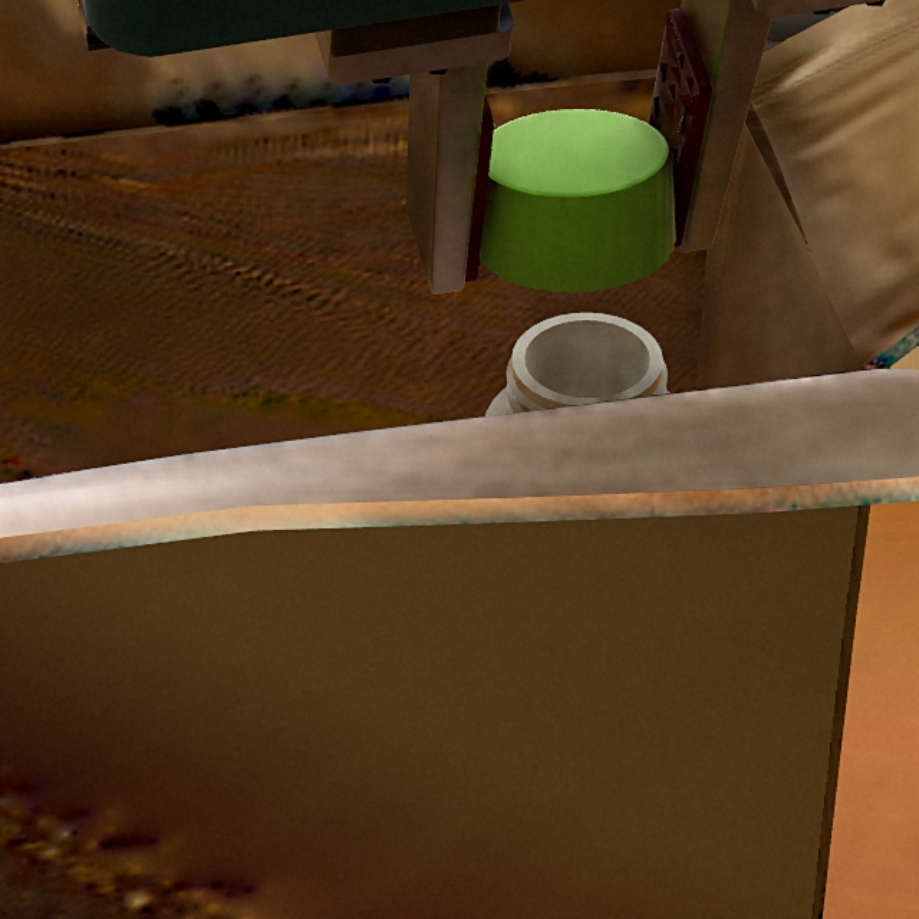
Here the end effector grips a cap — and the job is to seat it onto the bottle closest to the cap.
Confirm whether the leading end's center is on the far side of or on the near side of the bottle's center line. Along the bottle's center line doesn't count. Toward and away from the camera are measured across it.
Near side
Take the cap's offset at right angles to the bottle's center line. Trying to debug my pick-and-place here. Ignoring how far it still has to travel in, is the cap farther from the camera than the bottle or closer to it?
Closer
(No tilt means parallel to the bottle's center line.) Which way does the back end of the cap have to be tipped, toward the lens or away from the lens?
Toward the lens
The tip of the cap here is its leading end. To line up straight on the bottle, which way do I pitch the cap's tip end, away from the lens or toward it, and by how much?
Away from the lens, 7°
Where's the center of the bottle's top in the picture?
x=587, y=358
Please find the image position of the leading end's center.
x=575, y=242
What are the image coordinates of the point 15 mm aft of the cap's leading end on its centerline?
x=572, y=157
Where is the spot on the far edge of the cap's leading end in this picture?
x=576, y=195
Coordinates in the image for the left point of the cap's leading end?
x=475, y=244
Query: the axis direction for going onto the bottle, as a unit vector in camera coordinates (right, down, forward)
[0.01, 0.76, 0.65]
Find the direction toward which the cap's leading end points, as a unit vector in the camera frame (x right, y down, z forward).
[0.05, 0.84, 0.54]
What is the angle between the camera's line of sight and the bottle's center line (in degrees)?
52°
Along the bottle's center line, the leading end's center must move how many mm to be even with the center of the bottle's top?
26.4 mm
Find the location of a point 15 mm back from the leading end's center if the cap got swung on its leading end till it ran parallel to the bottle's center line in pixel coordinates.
x=576, y=164
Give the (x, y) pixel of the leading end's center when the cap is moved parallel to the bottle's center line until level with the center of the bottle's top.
x=573, y=373
